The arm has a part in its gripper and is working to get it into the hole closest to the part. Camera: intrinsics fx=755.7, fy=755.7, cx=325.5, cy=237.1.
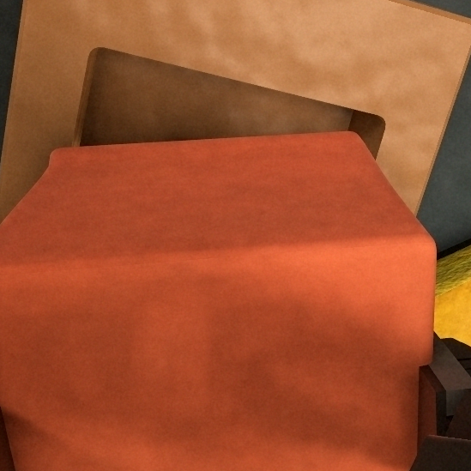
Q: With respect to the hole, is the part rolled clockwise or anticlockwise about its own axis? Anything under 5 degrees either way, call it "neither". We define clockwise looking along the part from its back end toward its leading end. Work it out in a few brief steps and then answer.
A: Across its leading end, its midline runs from [75, 286] to [358, 264]
Matched to the hole, that would run from [75, 246] to [353, 301]
So it's rolled about 17° anticlockwise
Answer: anticlockwise

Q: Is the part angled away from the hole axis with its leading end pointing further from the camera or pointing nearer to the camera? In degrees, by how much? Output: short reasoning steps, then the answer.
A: If it were straight, the part would be seen about 25° from end-on
It's seen about 25° from end-on
Its back end leans 25 - 25 = 0°
Answer: 0 degrees

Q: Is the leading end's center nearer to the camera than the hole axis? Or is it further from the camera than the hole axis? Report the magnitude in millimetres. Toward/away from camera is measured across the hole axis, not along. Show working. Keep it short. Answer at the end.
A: Leading end at [220, 275], hole at [212, 223]
Gap along the axis ≈ 11.1 mm
Pushed straight in, it lands at [217, 256]
Its miss has a component of 34.0 px further from the camera
Scale that way ≈ 3.58 px/mm
Offset = 34.0 / 3.58 = 9.5 mm
Answer: 9.5 mm further

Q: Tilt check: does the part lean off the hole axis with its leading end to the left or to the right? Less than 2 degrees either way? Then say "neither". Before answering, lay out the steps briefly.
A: Leading end at [220, 275]
50 mm back along its center line: [221, 386]
If it were straight, that would be at [236, 388]
The difference has a component of 14.7 px to the left
At about 5.42 px/mm, that's 14.7 / 5.42 = 2.7 mm
Its back end leans asin(2.7 / 50) = 3° that way, so its leading end points to the right
Answer: right

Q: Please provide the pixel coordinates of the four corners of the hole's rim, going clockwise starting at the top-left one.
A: [87, 43], [389, 118], [312, 366], [39, 326]

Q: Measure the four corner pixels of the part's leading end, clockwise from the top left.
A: [52, 146], [357, 129], [359, 381], [95, 407]

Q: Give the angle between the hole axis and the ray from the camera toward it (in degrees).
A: 21

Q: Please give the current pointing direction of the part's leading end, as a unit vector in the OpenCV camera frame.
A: [-0.13, -0.37, 0.92]
